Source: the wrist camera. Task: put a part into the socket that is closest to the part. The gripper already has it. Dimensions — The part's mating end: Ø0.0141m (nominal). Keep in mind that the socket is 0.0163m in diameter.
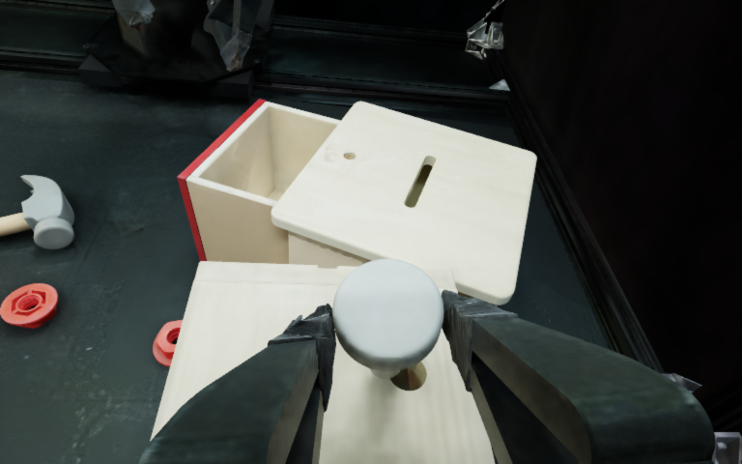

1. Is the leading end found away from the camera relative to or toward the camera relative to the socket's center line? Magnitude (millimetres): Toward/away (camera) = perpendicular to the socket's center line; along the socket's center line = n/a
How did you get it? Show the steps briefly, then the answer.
Leading end at [385, 362], socket at [407, 372]
Gap along the axis ≈ 10.2 mm
Pushed straight in, it lands at [382, 373]
Its miss has a component of 10.6 px toward the camera
Scale that way ≈ 2.18 px/mm
Offset = 10.6 / 2.18 = 4.9 mm
Answer: Toward, 4.9 mm
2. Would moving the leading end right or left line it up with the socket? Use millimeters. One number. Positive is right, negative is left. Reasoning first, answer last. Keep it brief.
Leading end at [385, 362], socket at [407, 372]
Gap along the axis ≈ 10.2 mm
Pushed straight in, it lands at [382, 373]
Its miss has a component of 23.7 px left
Scale that way ≈ 2.41 px/mm
Offset = 23.7 / 2.41 = 9.8 mm
Answer: 9.8
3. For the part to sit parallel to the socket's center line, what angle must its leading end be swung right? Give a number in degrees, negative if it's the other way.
-3
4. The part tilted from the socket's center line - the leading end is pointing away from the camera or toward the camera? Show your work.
Leading end at [385, 362]
50 mm back along its center line: [387, 312]
If it were straight, that would be at [406, 287]
The difference has a component of 27.9 px toward the camera
At about 2.57 px/mm, that's 27.9 / 2.57 = 10.9 mm
Its tail end leans asin(10.9 / 50) = 13° that way, so its leading end points away from the camera
Answer: Away
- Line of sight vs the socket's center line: 29°
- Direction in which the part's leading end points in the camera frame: [0.01, 0.54, 0.84]
